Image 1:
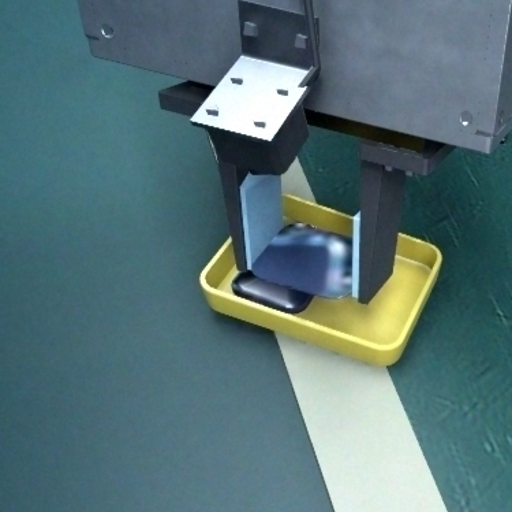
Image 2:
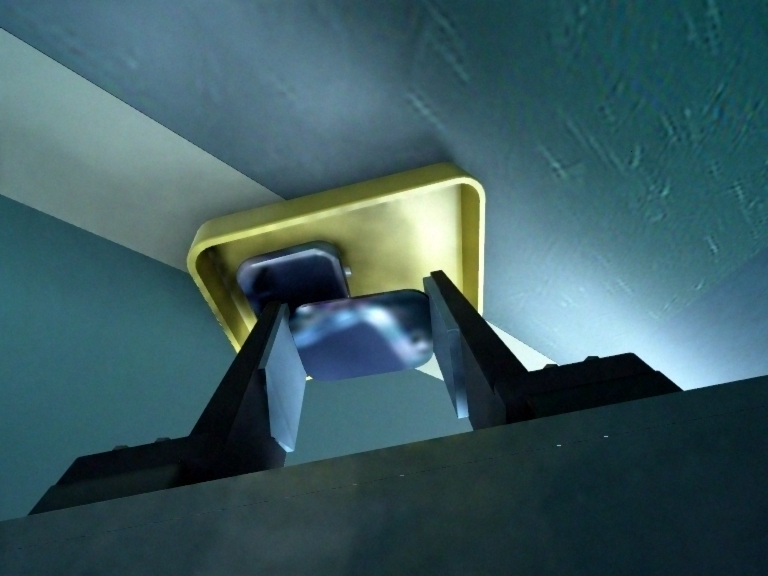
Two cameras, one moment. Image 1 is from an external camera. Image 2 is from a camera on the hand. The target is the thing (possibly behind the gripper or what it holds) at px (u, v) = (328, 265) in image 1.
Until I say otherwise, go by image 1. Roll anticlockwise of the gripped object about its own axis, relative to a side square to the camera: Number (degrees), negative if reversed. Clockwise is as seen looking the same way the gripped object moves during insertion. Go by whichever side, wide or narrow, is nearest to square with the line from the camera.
-35.7
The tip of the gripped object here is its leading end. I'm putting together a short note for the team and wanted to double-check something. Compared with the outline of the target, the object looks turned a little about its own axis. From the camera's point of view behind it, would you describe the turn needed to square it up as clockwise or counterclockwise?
Counterclockwise
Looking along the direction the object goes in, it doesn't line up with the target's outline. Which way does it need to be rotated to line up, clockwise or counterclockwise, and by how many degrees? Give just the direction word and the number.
counterclockwise 2.4
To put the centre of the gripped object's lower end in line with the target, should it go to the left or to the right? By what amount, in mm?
5.4 mm right
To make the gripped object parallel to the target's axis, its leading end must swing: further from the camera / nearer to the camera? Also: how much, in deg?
4.0 deg further
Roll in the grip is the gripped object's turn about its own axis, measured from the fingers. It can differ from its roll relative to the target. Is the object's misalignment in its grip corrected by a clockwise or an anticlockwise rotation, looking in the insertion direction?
Anticlockwise
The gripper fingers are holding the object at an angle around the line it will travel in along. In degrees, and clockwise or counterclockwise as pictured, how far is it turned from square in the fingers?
2.0 degrees, clockwise
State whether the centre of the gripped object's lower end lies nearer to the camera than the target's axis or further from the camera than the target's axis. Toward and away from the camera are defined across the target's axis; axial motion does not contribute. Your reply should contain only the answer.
nearer
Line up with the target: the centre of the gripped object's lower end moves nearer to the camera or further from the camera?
further
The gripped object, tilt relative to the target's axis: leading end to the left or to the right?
right
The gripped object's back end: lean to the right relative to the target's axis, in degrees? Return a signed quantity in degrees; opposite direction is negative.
-6.7
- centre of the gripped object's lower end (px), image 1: (315, 262)
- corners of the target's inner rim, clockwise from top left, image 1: (271, 191), (441, 250), (393, 350), (197, 283)
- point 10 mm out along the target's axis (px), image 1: (327, 250)
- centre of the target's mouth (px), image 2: (358, 296)
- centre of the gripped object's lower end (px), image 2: (364, 336)
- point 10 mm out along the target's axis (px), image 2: (364, 315)
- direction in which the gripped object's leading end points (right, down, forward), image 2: [-0.11, -0.62, 0.77]
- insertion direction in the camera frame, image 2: [-0.24, -0.60, 0.76]
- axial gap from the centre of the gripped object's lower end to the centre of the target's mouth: 10.5 mm
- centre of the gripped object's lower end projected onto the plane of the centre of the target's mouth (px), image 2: (359, 315)
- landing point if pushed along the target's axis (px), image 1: (316, 277)
